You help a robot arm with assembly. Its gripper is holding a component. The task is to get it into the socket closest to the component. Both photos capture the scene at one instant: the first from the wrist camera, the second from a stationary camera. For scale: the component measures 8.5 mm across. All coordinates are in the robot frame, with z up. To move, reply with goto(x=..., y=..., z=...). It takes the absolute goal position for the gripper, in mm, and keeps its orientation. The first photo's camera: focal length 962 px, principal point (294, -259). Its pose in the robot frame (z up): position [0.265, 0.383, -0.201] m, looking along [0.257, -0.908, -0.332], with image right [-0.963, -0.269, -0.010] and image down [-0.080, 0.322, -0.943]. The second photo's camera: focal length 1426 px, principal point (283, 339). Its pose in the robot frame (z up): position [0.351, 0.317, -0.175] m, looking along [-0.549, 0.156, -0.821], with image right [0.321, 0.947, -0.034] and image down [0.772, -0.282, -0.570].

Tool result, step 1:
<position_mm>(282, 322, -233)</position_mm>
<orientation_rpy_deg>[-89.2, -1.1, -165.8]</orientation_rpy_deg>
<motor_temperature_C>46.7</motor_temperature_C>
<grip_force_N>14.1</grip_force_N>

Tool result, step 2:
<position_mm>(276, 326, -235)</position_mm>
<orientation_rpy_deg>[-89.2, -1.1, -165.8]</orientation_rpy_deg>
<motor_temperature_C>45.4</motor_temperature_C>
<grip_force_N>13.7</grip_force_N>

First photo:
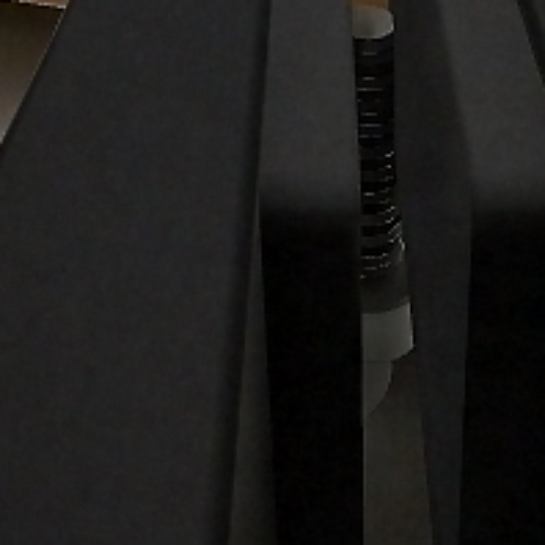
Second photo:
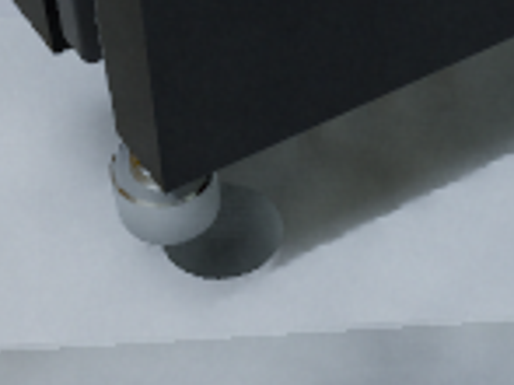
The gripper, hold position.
goto(x=276, y=326, z=-235)
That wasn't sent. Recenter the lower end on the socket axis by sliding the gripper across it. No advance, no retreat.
goto(x=279, y=330, z=-235)
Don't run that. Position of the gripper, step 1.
(282, 322, -233)
